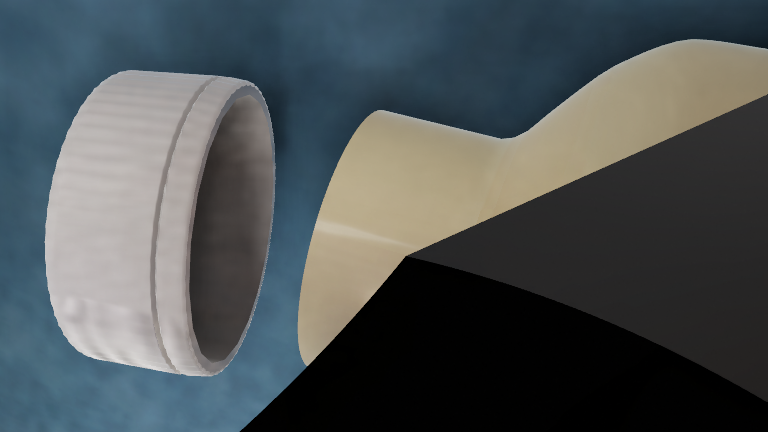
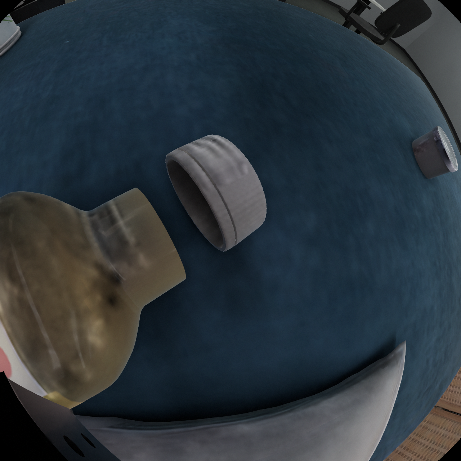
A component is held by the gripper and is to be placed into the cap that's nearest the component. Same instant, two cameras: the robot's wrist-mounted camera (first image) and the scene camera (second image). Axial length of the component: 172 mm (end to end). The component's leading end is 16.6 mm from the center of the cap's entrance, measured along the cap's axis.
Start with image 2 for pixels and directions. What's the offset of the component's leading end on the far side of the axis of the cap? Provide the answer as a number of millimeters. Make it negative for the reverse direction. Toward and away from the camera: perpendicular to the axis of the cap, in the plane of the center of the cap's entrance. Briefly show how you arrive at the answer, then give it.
Image 2: leading end at x=156, y=235, cap at x=192, y=204
Image 1: leading end at x=351, y=239, cap at x=236, y=229
Let g be the gap along the axis, d the offset away from image 2's camera, and s the offset downward in image 2
s ≈ 2.3 mm
In image 2 it looks 15.7 mm out along the axis: 0.98 g + 0.21 d = 15.7
In image 1 it looks -0.5 mm across the axis (down is positive): -0.54 d - 0.84 s = -0.5
Solving: g = 16.6 mm, d = -2.7 mm
So: -2.7
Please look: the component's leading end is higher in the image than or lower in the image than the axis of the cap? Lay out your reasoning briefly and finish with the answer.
Leading end at x=156, y=235, cap at x=192, y=204
Gap along the axis ≈ 16.6 mm
Pushed straight in, it lands at x=197, y=209
Its miss has a component of 6.4 px down in the image
Scale that way ≈ 2.82 px/mm
Offset = 6.4 / 2.82 = 2.3 mm
So: lower
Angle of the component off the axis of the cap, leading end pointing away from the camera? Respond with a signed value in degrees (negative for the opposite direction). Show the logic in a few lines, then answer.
Leading end at x=156, y=235
50 mm back along its center line: x=37, y=308
If it were straight, that would be at x=51, y=309
The difference has a component of 12.6 px towards the camera
At about 1.5 px/mm, that's 12.6 / 1.5 = 8.4 mm
Its tail end leans asin(8.4 / 50) = 10° that way, so its leading end points away from the camera
So: 10
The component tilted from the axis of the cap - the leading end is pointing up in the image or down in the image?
down
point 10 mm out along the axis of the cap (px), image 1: x=307, y=237
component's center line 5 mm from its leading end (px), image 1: x=387, y=249
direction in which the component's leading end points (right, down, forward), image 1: [-0.94, -0.26, 0.23]
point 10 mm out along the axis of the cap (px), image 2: x=169, y=219
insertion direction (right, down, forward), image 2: [0.79, -0.54, 0.29]
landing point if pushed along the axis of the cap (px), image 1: x=230, y=224
